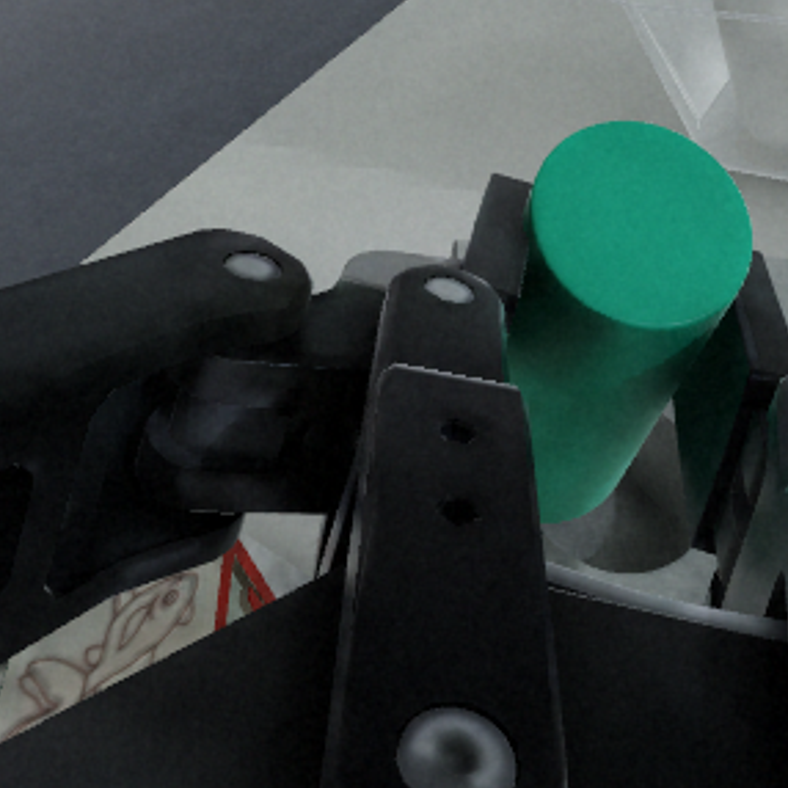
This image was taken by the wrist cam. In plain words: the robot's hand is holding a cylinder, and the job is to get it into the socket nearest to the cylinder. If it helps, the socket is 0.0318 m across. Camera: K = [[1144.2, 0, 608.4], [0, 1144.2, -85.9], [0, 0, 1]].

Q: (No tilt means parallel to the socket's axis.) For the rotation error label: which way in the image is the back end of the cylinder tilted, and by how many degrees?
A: Right, 6.0°
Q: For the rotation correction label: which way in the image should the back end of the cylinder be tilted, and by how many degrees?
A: Left, 6.0°
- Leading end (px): [542, 425]
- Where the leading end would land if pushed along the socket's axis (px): [534, 457]
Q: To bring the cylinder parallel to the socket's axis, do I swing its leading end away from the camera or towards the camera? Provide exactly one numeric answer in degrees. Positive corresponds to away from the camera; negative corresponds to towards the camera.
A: -15.2
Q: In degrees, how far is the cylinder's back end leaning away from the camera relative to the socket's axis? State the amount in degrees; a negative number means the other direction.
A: -15.2
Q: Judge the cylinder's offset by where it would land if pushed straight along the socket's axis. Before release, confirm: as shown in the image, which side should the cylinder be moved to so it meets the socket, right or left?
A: Right
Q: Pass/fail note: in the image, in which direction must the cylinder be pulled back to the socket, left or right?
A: Right
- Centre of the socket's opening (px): [615, 477]
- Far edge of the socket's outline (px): [635, 400]
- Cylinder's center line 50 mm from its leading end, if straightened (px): [611, 178]
